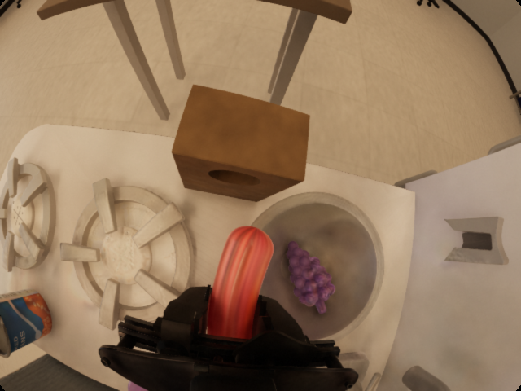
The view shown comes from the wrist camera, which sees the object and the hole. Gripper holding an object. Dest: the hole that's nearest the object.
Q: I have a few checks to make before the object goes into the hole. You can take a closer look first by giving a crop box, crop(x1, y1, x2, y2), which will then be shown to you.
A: crop(150, 130, 410, 390)
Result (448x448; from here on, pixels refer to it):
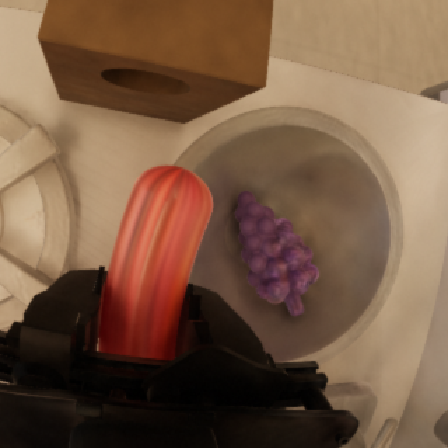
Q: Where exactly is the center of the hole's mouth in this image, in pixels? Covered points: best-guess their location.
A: (145, 82)
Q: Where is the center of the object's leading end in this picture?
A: (174, 165)
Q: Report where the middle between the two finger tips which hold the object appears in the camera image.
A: (141, 304)
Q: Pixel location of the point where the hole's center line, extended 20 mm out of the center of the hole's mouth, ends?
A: (135, 141)
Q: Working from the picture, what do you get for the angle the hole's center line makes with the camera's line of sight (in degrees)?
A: 76.1°
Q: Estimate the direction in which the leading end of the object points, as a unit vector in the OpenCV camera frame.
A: [0.14, -0.99, 0.10]
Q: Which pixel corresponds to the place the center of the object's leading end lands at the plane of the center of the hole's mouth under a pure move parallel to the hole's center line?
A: (186, 85)
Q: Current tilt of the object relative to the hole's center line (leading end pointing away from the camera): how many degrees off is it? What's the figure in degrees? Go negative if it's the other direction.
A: -4.7
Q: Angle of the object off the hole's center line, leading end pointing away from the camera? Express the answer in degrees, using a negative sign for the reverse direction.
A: -4.7
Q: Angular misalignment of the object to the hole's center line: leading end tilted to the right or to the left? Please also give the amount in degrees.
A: Left, 0.9°
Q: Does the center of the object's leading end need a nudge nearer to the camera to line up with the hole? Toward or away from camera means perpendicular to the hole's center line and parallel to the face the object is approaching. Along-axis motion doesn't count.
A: No
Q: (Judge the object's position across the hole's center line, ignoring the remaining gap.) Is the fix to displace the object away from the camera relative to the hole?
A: Yes
